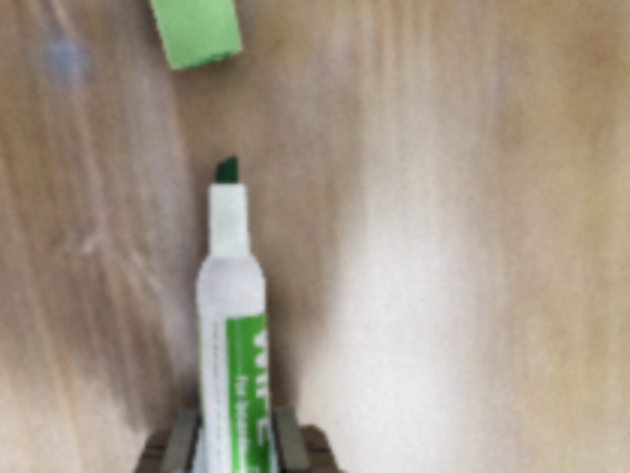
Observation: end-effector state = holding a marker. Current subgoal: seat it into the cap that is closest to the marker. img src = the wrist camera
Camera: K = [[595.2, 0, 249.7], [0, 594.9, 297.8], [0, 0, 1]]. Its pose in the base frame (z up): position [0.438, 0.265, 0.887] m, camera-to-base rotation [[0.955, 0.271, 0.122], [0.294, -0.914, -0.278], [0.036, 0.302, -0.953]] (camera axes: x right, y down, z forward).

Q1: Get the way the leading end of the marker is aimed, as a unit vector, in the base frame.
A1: [-0.32, 0.94, -0.11]
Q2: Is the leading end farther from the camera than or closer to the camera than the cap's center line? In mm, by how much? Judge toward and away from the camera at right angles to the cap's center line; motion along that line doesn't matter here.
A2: Unclear from this view: somewhere between 0.0 mm and 29.0 mm farther. A closer look or another angle would help.
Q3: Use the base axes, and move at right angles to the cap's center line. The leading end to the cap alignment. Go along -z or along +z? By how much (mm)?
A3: Can't tell exactly from this view: somewhere between 8.0 mm -z and 20.0 mm +z. A closer look or another angle would help.
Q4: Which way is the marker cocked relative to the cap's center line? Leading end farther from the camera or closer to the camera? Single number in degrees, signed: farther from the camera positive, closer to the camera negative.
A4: +6.0
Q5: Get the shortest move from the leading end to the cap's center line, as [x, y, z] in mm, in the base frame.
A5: [0.1, 0.1, 5.3]
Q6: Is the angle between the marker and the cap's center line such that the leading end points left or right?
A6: right
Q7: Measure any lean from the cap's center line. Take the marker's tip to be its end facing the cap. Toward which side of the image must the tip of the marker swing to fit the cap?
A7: Left
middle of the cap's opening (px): (206, 59)
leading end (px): (229, 155)
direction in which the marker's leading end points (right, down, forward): [-0.03, -0.98, -0.20]
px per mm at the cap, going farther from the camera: 0.4
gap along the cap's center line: 20.6 mm
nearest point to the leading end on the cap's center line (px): (230, 156)
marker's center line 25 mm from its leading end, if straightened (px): (255, 258)
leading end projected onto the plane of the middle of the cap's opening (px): (206, 61)
